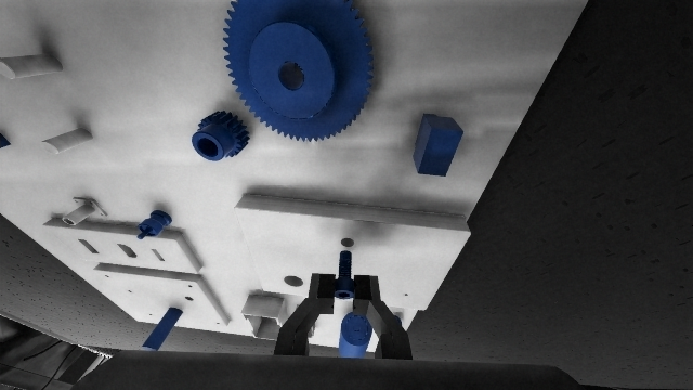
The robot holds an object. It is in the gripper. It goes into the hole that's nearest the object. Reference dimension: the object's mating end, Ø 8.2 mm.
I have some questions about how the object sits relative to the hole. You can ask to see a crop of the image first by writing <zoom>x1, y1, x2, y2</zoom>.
<zoom>300, 190, 410, 300</zoom>
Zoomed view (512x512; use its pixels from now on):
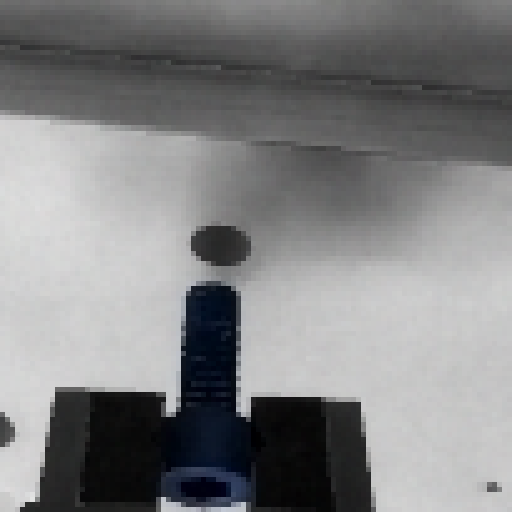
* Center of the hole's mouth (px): (220, 246)
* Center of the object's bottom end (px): (212, 295)
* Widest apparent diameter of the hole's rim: 60 px
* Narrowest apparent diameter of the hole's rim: 40 px
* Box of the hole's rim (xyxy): [190, 225, 250, 266]
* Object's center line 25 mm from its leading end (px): (205, 463)
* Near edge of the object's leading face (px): (214, 280)
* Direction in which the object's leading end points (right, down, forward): [0.03, -0.68, 0.74]
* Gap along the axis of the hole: 3.9 mm
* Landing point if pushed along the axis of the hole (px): (214, 274)
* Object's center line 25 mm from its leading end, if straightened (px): (193, 454)

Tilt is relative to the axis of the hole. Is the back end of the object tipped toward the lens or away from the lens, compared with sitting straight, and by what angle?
Away from the lens, 4°

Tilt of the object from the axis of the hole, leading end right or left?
Left

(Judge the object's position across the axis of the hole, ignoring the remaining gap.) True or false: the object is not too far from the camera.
False
